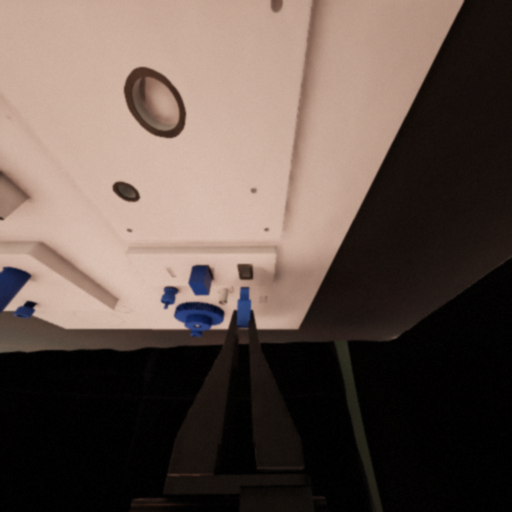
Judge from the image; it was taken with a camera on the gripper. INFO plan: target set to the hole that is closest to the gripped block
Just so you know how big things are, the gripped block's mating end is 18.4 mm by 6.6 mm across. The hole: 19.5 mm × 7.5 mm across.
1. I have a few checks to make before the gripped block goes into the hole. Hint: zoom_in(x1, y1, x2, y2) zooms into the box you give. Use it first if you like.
zoom_in(200, 220, 310, 330)
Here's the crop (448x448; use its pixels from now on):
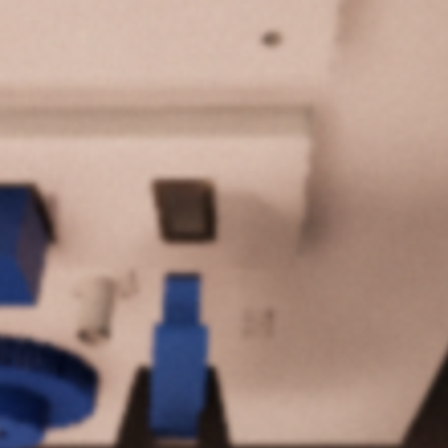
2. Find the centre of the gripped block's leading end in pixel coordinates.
(180, 289)
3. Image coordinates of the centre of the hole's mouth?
(186, 213)
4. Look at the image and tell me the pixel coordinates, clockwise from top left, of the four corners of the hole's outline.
(164, 186), (202, 186), (205, 237), (171, 237)
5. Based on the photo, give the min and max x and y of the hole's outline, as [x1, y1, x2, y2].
[164, 186, 205, 237]
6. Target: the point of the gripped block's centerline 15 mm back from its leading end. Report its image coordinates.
(178, 369)
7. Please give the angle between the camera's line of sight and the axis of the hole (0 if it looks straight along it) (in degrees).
57
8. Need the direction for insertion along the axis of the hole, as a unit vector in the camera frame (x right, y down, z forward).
[0.00, -0.79, 0.61]
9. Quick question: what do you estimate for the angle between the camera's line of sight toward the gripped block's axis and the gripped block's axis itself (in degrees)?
71
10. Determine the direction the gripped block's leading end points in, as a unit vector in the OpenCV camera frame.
[0.01, -0.87, 0.49]
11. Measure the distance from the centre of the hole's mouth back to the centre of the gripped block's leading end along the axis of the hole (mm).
21
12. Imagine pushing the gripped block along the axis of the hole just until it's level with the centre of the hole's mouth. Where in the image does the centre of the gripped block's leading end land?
(185, 197)
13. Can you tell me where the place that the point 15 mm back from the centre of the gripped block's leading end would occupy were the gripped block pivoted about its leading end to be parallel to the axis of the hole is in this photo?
(177, 366)
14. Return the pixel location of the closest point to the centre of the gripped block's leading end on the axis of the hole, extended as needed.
(182, 303)
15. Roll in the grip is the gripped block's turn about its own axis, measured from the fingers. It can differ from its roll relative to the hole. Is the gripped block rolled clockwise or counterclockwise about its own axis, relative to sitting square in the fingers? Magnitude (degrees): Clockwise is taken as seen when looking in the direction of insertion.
5° clockwise
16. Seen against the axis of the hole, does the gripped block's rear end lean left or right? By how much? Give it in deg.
1° right
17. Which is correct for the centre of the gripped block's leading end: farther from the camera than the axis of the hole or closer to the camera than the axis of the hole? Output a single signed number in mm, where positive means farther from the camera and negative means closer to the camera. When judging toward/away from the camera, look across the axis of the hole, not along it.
-6
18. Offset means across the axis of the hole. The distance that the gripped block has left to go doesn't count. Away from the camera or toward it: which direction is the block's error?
Toward the camera.
